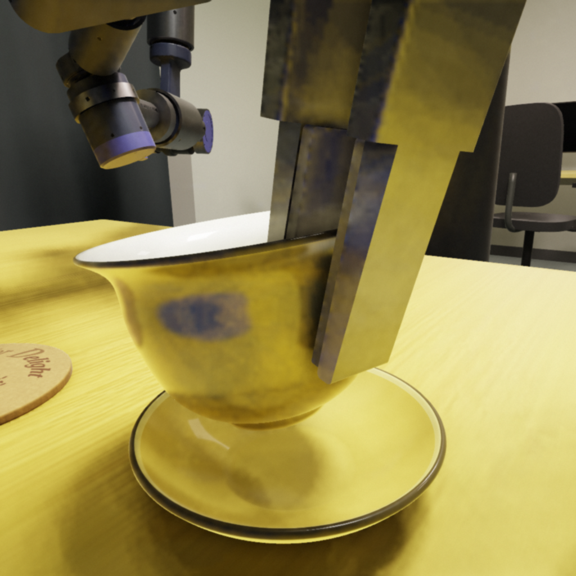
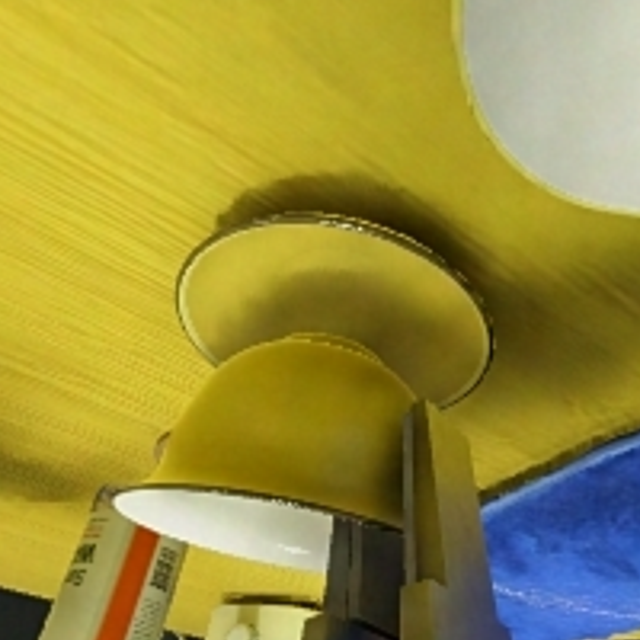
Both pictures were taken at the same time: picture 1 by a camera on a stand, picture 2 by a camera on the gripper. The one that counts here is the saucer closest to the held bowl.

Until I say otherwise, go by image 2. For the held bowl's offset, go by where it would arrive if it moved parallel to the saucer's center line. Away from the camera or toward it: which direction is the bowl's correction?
Toward the camera.

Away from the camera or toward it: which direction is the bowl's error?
Away from the camera.

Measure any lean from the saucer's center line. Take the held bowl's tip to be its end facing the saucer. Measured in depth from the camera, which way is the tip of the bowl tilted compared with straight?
Toward the camera

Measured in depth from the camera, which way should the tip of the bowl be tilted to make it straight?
Away from the camera

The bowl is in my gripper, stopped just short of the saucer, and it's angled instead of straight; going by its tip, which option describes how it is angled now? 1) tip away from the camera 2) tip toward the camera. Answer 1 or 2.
2
